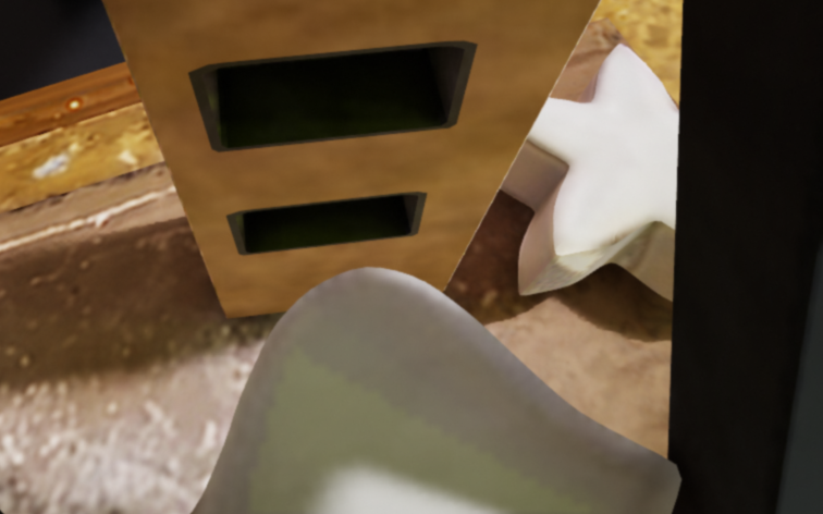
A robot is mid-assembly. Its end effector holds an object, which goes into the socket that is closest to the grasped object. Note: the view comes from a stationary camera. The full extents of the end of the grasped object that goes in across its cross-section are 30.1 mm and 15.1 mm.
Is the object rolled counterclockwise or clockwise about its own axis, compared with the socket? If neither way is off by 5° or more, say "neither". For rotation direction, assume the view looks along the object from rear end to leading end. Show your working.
Across its leading end, its midline runs from (325, 295) to (416, 277)
Matched to the socket, that would run from (324, 291) to (416, 281)
So it's rolled about 16° counterclockwise
Answer: Counterclockwise
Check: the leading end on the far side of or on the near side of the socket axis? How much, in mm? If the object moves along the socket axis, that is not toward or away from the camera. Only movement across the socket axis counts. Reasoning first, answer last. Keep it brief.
Leading end at (370, 286), socket at (336, 100)
Gap along the axis ≈ 26.1 mm
Pushed straight in, it lands at (336, 92)
Its miss has a component of 7.3 px to the near side
Scale that way ≈ 4.56 px/mm
Offset = 7.3 / 4.56 = 1.6 mm
Answer: 1.6 mm to the near side
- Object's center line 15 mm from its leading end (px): (395, 435)
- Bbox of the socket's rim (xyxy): [200, 43, 473, 149]
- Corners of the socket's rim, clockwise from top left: (200, 69), (473, 43), (446, 125), (219, 149)
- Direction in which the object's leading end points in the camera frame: [-0.11, -0.86, 0.50]
